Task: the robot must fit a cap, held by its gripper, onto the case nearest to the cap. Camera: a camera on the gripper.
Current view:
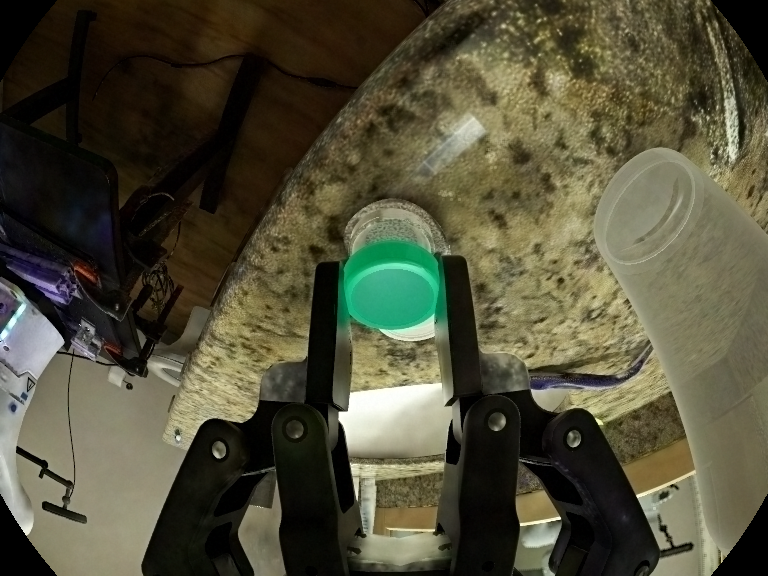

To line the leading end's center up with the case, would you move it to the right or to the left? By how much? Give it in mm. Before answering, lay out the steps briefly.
Leading end at (392, 280), case at (391, 253)
Gap along the axis ≈ 7.9 mm
Pushed straight on, it lands at (391, 263)
Its miss has a component of 0.0 px to the right
Scale that way ≈ 3.06 px/mm
Offset = 0.0 / 3.06 = 0.0 mm
=> 0.0 mm

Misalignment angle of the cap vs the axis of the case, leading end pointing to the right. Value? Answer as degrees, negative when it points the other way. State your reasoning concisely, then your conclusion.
Leading end at (392, 280)
10 mm back along its center line: (392, 303)
If it were straight, that would be at (392, 305)
The difference has a component of 0.5 px to the right
At about 3.45 px/mm, that's 0.5 / 3.45 = 0.1 mm
Its rear end leans asin(0.1 / 10) = 1° that way, so its leading end points to the left
=> -1

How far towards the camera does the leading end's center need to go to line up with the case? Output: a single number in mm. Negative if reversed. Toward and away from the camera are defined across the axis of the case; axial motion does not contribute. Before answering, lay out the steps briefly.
Leading end at (392, 280), case at (391, 253)
Gap along the axis ≈ 7.9 mm
Pushed straight on, it lands at (391, 263)
Its miss has a component of 9.4 px further from the camera
Scale that way ≈ 2.28 px/mm
Offset = 9.4 / 2.28 = 4.1 mm
=> 4.1

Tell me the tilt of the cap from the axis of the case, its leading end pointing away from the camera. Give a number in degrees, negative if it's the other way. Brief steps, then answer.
If it were straight, the cap would be seen about 46° from end-on
It's seen about 43° from end-on
Its rear end leans 46 - 43 = 3° nearer to the camera, so its leading end points further from the camera
=> 3
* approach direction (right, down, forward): [0.01, -0.74, 0.67]
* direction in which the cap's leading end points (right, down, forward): [0.00, -0.70, 0.71]
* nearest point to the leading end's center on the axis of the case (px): (391, 270)
